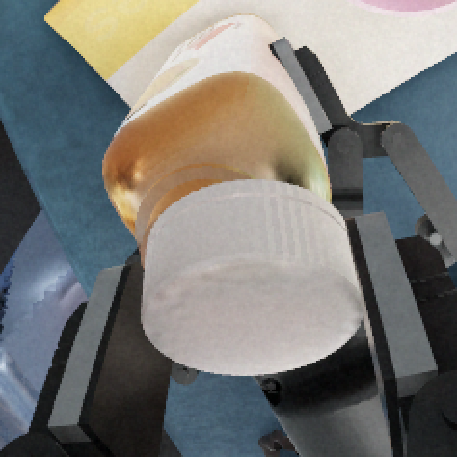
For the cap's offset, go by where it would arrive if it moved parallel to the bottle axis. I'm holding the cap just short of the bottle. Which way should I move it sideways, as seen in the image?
Left.
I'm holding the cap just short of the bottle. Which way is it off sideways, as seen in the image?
Right.
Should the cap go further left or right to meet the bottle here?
left
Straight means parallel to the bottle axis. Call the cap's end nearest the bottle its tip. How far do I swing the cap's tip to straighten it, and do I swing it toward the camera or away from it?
17.3°, away from the camera
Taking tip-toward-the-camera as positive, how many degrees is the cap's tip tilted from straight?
17.3 degrees
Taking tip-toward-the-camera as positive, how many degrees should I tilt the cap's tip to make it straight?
-17.3 degrees
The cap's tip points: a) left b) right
a
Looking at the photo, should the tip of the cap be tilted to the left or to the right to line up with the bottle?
To the right.
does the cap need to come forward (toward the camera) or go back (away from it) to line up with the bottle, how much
back, 15.3 mm
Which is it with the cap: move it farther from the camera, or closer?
Move it farther from the camera, 15.3 mm.
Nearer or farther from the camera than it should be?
nearer
